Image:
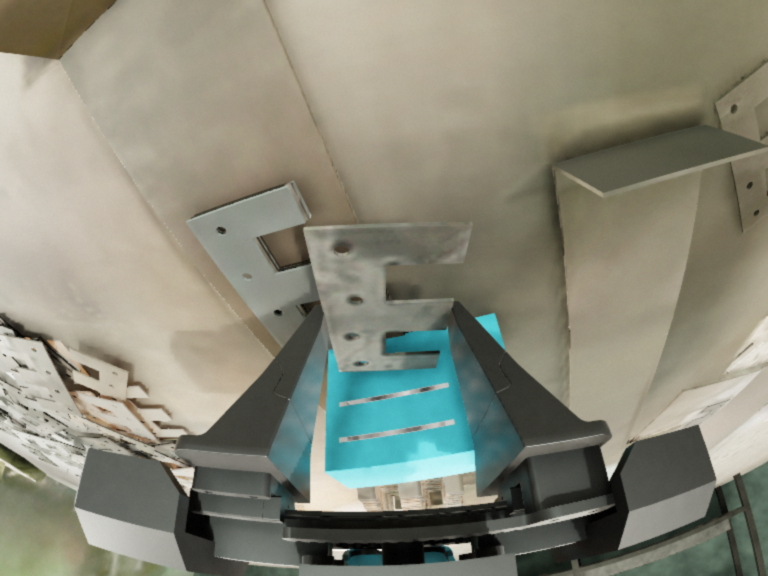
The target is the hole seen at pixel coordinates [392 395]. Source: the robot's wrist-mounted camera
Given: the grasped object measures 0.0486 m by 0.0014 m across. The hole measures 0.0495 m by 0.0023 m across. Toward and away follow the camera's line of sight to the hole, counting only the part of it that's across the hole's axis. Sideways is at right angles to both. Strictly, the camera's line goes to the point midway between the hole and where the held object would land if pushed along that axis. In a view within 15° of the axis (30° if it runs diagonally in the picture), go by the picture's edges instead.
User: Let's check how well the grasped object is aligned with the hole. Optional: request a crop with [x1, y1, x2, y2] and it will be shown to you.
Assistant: [190, 170, 470, 450]
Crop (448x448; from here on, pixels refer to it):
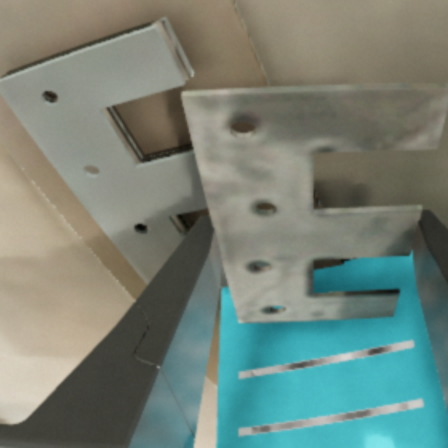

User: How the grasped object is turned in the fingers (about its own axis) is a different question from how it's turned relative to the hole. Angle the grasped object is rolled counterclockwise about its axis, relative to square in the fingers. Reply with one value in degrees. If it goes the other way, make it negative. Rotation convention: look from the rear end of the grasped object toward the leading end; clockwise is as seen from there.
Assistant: 1

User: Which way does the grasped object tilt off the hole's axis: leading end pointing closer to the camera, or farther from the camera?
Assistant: Farther

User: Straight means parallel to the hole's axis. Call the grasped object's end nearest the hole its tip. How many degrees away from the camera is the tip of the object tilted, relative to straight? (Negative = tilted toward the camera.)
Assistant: 14°

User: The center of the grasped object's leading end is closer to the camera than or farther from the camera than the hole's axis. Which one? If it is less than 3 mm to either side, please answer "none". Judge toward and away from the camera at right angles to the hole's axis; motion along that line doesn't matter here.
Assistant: Farther

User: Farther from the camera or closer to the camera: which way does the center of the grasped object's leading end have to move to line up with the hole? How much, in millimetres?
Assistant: Closer, 8.2 mm

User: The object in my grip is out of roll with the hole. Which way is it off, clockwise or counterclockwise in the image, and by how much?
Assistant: Clockwise, by 2°.

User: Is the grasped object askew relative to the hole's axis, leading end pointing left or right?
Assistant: Left

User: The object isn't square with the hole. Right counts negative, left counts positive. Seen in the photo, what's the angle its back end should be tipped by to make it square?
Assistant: 11°

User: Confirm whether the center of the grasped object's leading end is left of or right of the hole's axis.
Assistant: Right

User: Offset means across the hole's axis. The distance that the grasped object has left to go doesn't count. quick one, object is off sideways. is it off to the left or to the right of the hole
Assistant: to the right

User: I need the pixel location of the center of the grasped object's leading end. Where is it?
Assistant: [316, 318]

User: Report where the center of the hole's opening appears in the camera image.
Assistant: [324, 361]

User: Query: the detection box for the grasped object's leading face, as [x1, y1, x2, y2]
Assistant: [238, 312, 393, 323]

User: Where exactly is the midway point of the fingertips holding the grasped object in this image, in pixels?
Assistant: [321, 221]

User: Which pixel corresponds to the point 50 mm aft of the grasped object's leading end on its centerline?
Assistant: [316, 238]

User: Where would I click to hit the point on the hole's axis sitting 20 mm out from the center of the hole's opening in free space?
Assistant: [306, 331]

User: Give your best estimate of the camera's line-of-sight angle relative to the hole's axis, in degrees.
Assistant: 31°

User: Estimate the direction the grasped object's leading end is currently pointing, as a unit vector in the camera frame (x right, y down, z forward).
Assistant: [0.00, 0.57, 0.82]

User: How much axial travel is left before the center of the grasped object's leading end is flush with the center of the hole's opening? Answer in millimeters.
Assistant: 11.2 mm

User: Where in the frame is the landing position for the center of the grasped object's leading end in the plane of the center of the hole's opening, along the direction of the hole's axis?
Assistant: [325, 335]
